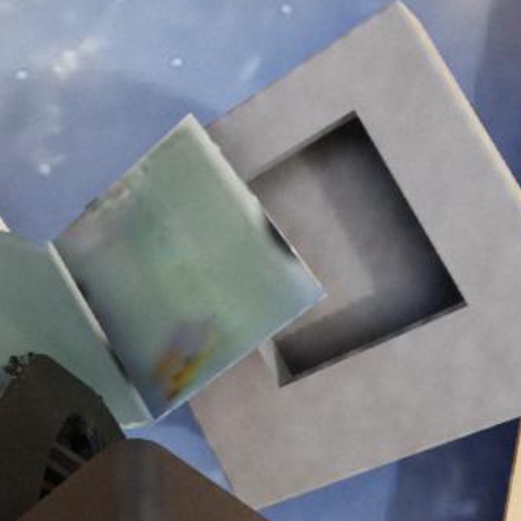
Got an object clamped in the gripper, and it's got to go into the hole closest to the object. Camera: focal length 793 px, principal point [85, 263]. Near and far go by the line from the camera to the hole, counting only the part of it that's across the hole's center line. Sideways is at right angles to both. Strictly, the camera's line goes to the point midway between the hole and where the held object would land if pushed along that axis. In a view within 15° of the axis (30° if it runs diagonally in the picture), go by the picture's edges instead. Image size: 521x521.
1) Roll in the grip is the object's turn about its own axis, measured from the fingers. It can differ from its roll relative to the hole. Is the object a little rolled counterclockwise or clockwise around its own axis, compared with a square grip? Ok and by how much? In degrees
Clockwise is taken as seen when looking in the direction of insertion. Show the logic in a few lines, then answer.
Across its leading end, its midline runs from [98, 332] to [257, 199]
Square in the fingers, that would run from [100, 335] to [254, 196]
So it's rolled about 2° clockwise
Answer: 2 deg clockwise
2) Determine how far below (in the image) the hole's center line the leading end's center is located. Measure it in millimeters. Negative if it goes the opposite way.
-7.7
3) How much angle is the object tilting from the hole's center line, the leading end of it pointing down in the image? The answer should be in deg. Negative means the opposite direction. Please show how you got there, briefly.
Leading end at [173, 269]
30 mm back along its center line: [89, 250]
If it were straight, that would be at [100, 293]
The difference has a component of 44.7 px up in the image
At about 6.0 px/mm, that's 44.7 / 6.0 = 7.4 mm
Its back end leans asin(7.4 / 30) = 14° that way, so its leading end points down in the image
Answer: 14
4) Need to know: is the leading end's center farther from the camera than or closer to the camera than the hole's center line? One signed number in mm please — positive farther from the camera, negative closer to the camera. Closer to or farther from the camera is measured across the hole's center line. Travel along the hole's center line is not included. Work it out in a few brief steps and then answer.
Leading end at [173, 269], hole at [315, 255]
Gap along the axis ≈ 30.2 mm
Pushed straight in, it lands at [226, 252]
Its miss has a component of 81.7 px farther from the camera
Scale that way ≈ 4.33 px/mm
Offset = 81.7 / 4.33 = 18.9 mm
Answer: 18.9
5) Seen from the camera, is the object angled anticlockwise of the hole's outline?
Yes
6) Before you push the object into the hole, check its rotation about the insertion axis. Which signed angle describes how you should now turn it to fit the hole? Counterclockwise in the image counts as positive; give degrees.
-11°
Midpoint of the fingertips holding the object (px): [55, 380]
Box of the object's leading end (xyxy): [50, 115, 328, 426]
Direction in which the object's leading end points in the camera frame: [0.56, 0.12, 0.82]
